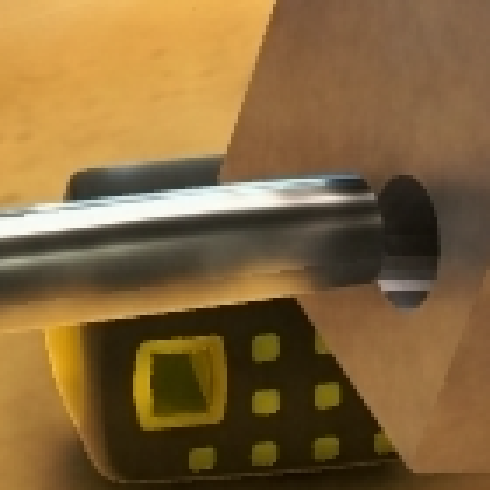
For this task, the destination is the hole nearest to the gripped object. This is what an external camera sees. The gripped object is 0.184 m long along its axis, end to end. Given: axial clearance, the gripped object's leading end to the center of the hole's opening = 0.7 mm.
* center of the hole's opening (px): [404, 241]
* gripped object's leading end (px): [359, 228]
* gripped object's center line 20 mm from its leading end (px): [89, 255]
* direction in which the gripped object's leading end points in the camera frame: [0.91, -0.09, 0.40]
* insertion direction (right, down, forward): [0.89, 0.02, 0.46]
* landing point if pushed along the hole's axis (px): [368, 228]
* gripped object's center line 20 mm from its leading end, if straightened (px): [96, 223]

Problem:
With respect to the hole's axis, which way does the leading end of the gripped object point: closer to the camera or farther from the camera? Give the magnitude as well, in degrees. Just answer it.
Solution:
closer, 4°

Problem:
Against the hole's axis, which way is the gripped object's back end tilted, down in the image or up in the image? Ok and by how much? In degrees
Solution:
down, 6°

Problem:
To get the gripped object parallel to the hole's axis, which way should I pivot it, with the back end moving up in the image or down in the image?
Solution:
up

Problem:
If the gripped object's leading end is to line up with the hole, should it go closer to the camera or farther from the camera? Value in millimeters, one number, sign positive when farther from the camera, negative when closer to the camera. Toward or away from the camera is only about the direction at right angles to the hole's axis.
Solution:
-4.9

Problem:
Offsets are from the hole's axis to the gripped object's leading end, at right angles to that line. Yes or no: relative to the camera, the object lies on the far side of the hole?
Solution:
Yes
